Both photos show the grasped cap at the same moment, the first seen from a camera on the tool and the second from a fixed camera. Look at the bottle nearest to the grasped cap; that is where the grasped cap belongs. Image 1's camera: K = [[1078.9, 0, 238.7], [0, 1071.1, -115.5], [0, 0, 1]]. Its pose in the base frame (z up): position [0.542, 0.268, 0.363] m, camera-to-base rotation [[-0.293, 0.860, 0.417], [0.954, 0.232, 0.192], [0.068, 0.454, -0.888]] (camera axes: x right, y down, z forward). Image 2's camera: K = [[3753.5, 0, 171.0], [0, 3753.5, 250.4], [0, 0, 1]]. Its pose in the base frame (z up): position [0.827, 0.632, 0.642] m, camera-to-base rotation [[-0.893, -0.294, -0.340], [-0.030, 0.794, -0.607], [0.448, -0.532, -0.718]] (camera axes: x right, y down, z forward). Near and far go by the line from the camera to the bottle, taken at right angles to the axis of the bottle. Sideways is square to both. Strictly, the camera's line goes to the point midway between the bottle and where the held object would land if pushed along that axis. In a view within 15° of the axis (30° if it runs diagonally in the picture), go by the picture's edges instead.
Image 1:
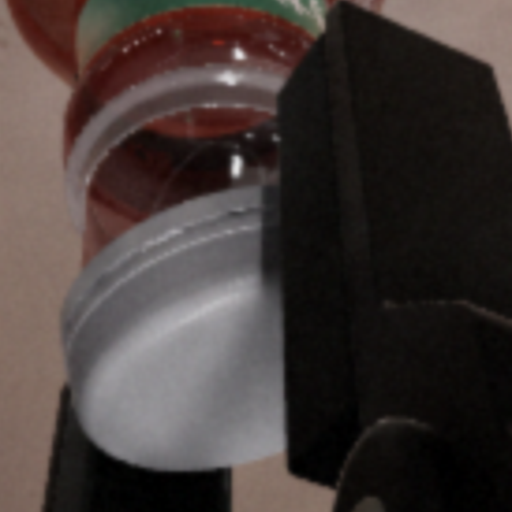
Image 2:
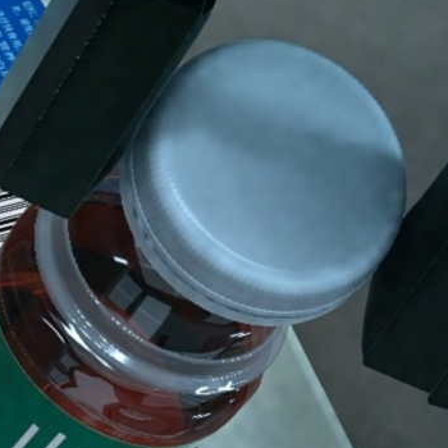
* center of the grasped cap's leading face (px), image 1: (226, 292)
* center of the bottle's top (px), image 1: (220, 268)
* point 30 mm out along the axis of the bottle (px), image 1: (236, 492)
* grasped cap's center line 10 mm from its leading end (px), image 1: (248, 370)
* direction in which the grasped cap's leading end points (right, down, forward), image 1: [-0.25, -0.58, 0.77]
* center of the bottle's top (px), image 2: (208, 217)
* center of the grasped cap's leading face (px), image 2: (252, 193)
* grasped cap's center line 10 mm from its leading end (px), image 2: (277, 166)
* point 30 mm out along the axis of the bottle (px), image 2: (308, 99)
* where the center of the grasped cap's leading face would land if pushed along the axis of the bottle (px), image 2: (229, 220)
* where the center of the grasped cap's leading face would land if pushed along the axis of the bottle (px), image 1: (223, 248)
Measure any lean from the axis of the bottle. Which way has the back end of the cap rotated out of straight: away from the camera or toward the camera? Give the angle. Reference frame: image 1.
Away from the camera, 10.2°
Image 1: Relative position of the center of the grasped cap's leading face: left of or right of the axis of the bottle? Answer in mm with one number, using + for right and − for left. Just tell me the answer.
0.5
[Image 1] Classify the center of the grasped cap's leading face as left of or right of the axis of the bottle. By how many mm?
right, 0.5 mm
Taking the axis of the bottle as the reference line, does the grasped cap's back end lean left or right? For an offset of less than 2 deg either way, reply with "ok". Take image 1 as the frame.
right
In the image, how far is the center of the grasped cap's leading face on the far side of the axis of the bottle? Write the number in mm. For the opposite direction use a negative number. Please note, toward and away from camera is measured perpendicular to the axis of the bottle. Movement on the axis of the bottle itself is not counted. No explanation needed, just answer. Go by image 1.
-3.3
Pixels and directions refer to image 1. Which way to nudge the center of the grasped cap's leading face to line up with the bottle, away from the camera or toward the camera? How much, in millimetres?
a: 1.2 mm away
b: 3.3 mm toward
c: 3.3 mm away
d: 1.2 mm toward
c
